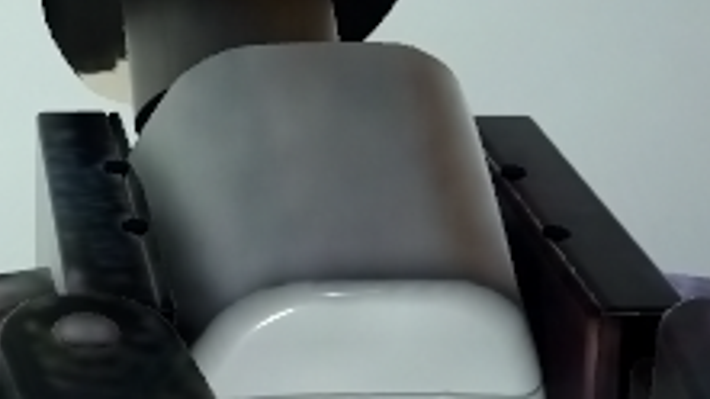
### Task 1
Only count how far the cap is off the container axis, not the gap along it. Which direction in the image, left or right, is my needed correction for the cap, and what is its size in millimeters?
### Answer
Left, 2.8 mm
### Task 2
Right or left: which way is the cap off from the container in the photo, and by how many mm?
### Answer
Right, 2.8 mm
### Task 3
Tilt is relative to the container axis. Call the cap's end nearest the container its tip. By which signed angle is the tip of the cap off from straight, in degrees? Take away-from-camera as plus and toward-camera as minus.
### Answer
+16°
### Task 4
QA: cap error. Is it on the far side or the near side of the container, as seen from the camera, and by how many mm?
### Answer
Far side, 6.1 mm
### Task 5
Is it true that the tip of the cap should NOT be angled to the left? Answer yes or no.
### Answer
yes
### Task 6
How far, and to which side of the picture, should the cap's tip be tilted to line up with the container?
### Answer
3° to the right
